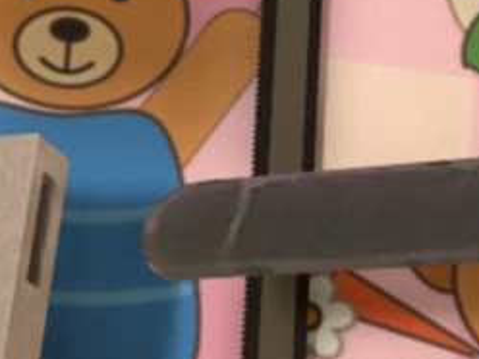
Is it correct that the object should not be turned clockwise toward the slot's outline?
Yes

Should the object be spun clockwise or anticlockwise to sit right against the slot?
anticlockwise

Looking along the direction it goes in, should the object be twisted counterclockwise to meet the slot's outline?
Yes.

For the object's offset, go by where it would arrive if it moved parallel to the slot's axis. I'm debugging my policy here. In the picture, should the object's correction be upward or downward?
Upward

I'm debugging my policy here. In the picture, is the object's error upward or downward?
Downward

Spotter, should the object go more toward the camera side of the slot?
Yes
